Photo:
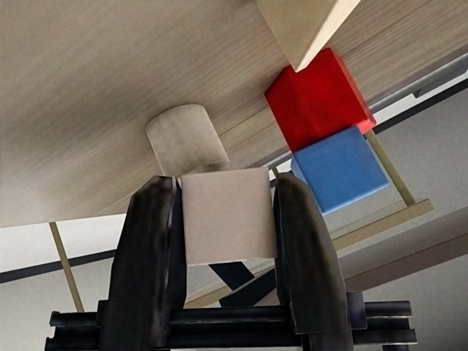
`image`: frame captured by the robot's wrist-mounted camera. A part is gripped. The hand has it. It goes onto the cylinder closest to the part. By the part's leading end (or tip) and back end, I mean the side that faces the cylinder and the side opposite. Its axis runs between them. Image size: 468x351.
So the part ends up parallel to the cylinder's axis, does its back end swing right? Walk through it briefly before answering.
Leading end at [228, 188]
20 mm back along its center line: [233, 237]
If it were straight, that would be at [248, 233]
The difference has a component of 16.0 px left
At about 2.53 px/mm, that's 16.0 / 2.53 = 6.3 mm
Its back end leans asin(6.3 / 20) = 18° that way, so its leading end points right
=> yes

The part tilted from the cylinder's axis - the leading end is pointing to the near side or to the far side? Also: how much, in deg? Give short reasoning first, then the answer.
If it were straight, the part would be seen about 79° from end-on
It's seen about 79° from end-on
Its back end leans 79 - 79 = 0°
=> 0 degrees

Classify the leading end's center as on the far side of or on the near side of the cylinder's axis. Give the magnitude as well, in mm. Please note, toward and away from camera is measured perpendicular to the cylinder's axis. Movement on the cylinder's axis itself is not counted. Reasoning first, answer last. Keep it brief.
Leading end at [228, 188], cylinder at [200, 176]
Gap along the axis ≈ 13.2 mm
Pushed straight on, it lands at [215, 159]
Its miss has a component of 9.2 px to the near side
Scale that way ≈ 0.6 px/mm
Offset = 9.2 / 0.6 = 15.3 mm
=> near side, 15.3 mm

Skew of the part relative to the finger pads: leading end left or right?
left

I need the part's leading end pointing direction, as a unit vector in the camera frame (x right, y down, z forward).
[-0.09, -0.97, 0.22]
